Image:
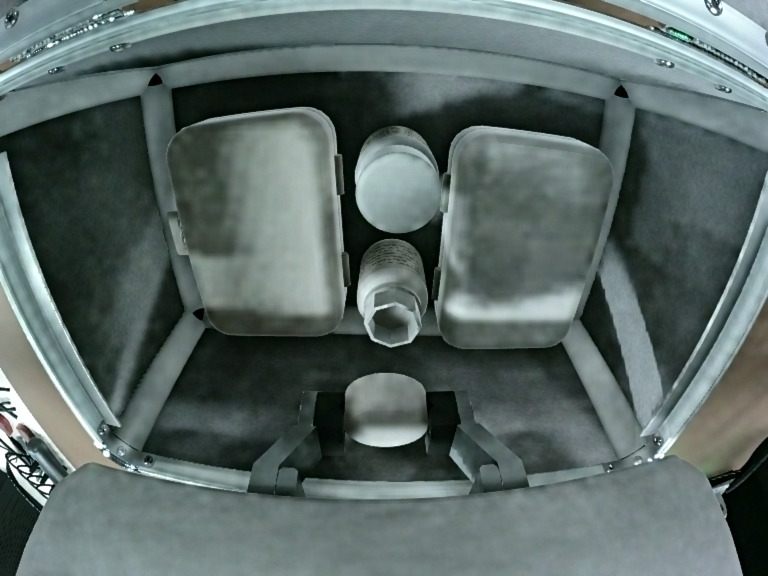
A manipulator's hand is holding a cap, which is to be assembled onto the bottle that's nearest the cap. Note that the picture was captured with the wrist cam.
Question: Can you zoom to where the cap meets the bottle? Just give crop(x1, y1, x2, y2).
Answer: crop(290, 260, 480, 450)
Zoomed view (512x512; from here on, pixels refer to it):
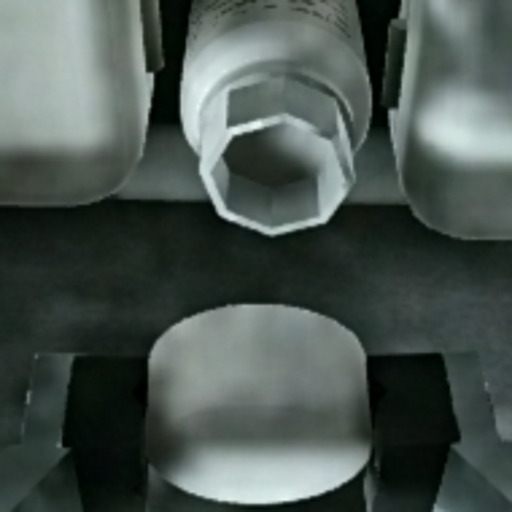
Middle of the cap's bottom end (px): (257, 366)
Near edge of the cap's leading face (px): (256, 302)
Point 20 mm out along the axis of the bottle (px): (279, 264)
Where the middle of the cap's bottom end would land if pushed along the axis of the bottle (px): (257, 212)
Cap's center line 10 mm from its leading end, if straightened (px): (257, 423)
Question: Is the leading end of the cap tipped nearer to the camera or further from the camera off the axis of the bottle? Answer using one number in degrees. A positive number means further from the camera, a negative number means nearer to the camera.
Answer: -7.9
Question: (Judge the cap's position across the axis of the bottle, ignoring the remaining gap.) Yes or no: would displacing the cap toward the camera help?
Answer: Yes
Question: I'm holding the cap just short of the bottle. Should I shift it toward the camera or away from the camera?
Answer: I should shift it toward the camera.
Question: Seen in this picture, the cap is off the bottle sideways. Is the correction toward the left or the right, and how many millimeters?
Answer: Toward the right, 3.2 mm
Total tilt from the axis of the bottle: 7.9°
